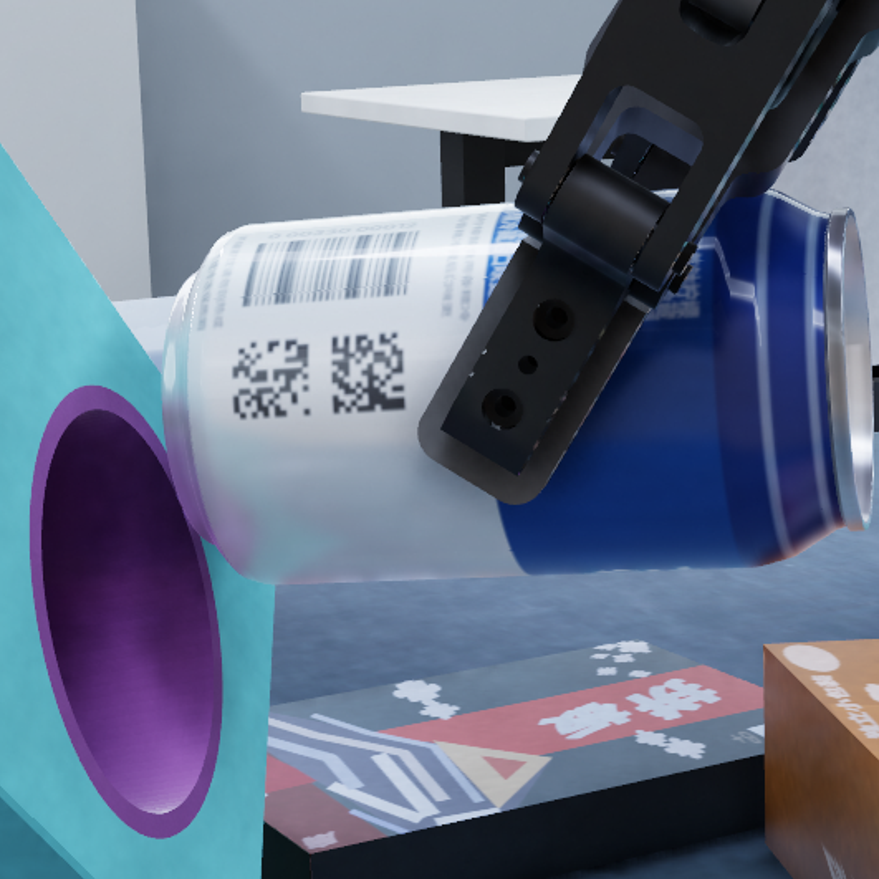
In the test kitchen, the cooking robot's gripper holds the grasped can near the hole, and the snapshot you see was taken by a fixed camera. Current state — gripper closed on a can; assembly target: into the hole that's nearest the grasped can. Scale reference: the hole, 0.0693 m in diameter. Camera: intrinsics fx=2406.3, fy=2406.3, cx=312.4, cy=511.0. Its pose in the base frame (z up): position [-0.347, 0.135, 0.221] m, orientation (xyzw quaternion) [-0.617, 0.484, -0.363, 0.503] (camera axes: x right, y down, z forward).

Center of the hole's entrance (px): [133, 609]
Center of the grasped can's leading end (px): [208, 408]
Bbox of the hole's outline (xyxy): [41, 410, 213, 813]
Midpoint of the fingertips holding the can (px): [520, 422]
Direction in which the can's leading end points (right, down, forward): [-0.95, 0.04, 0.30]
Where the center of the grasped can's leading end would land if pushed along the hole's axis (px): [153, 419]
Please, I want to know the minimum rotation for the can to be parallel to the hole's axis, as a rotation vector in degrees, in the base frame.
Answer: [-8, 0, 1]
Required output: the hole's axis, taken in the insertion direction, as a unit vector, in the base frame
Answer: [0.00, 0.98, -0.21]
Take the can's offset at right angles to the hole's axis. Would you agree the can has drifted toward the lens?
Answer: No
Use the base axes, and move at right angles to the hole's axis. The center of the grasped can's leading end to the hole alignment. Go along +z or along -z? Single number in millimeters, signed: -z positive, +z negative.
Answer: 27
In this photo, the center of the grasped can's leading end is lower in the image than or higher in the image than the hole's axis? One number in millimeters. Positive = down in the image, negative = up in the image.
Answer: -32
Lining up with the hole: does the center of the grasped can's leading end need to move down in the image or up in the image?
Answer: Down
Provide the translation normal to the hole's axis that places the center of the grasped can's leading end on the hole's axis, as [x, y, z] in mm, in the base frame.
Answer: [-30.9, -5.6, -26.6]
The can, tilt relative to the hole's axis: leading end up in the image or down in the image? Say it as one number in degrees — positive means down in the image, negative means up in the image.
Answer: -8
